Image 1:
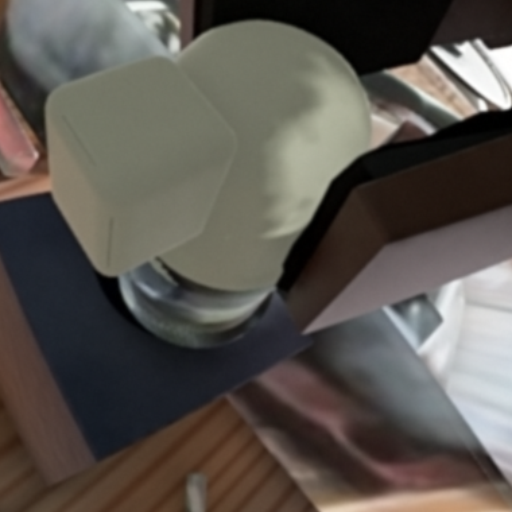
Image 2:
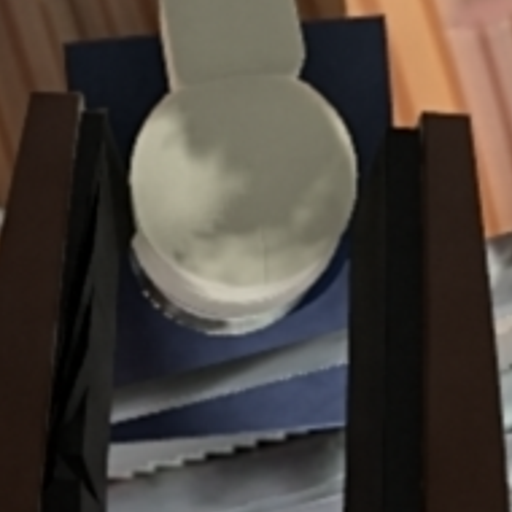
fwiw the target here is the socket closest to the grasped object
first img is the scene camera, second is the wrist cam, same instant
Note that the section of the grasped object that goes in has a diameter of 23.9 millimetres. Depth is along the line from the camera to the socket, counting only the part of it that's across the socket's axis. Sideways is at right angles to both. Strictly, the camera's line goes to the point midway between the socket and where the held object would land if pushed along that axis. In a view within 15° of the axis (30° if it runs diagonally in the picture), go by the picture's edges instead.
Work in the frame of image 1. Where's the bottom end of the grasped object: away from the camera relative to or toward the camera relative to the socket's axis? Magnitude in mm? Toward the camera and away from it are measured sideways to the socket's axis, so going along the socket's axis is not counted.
Toward, 0.9 mm

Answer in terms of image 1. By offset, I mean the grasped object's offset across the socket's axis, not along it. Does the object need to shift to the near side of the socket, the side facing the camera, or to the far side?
far

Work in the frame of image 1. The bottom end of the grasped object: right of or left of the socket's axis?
Right

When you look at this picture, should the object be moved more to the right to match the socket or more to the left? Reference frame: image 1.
left

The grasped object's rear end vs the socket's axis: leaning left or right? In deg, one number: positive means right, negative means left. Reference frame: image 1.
-10

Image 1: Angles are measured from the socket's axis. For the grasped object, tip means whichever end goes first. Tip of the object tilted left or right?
Right

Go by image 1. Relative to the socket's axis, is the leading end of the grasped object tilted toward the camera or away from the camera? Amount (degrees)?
Away, 15 degrees

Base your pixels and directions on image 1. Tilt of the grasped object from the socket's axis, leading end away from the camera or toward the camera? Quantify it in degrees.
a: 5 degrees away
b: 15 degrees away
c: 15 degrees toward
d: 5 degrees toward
b

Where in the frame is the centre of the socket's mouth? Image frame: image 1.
[167, 267]

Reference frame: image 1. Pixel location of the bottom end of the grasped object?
[196, 273]

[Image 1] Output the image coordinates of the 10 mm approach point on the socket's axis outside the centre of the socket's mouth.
[195, 234]

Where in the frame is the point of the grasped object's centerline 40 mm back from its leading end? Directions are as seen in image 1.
[280, 85]

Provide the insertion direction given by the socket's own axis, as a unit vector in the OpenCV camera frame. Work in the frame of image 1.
[-0.49, 0.51, 0.71]

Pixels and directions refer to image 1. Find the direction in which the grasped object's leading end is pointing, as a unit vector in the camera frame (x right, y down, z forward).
[-0.22, 0.47, 0.86]

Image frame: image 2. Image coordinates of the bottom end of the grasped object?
[225, 237]

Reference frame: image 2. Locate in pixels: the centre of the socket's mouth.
[256, 223]

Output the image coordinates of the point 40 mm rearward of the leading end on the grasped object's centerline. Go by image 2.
[247, 167]

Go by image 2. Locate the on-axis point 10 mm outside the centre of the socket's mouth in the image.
[259, 234]

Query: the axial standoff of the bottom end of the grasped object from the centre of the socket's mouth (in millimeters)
4.9 mm

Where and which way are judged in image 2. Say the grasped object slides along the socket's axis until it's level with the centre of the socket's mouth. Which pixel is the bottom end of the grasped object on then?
[224, 231]

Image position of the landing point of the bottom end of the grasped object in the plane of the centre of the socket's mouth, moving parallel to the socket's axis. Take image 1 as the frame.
[183, 287]

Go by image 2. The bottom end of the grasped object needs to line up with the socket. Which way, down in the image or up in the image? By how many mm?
Up, 1.1 mm
